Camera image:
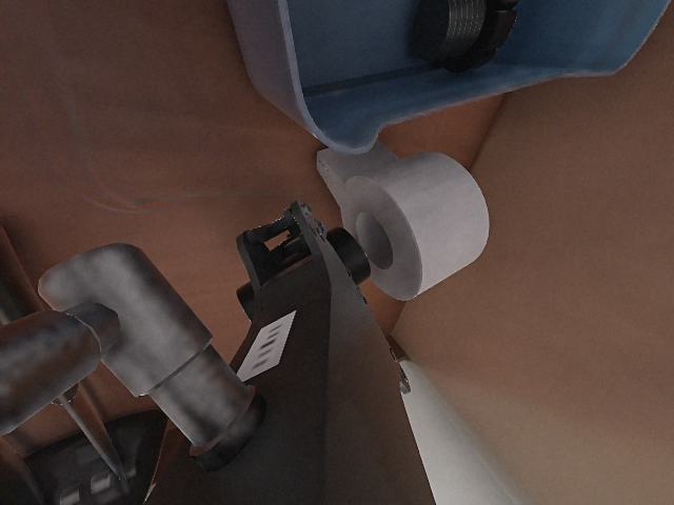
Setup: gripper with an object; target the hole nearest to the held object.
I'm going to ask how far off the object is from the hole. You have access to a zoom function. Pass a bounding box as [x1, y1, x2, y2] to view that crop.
[300, 190, 420, 310]
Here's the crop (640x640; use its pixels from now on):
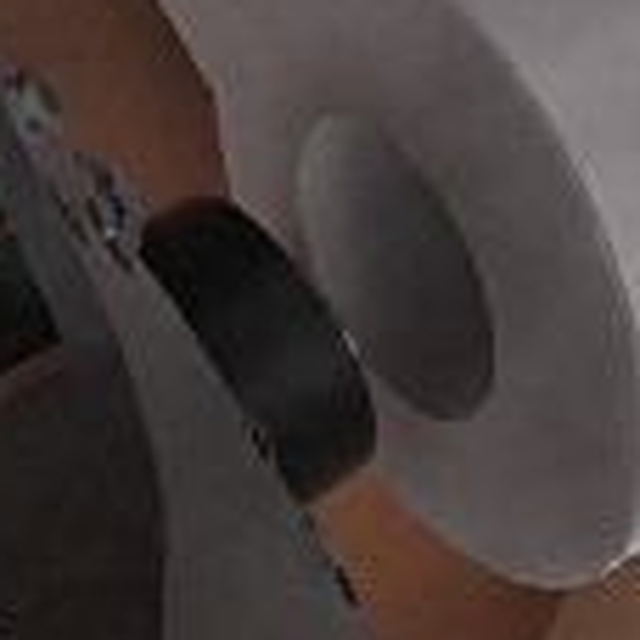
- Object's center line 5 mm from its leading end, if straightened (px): [238, 348]
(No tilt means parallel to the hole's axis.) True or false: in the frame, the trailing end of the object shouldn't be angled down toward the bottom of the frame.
True
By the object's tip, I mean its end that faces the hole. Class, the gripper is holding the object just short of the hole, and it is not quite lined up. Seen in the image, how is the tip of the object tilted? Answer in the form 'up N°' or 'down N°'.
up 7°
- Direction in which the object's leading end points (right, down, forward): [0.80, -0.52, 0.30]
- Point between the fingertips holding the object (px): [176, 389]
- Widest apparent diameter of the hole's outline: 331 px
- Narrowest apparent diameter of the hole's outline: 148 px
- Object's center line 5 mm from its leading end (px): [240, 352]
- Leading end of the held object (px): [270, 332]
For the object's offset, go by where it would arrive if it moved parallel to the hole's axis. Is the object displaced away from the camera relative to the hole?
Yes
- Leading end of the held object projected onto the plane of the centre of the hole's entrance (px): [380, 279]
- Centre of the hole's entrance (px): [387, 273]
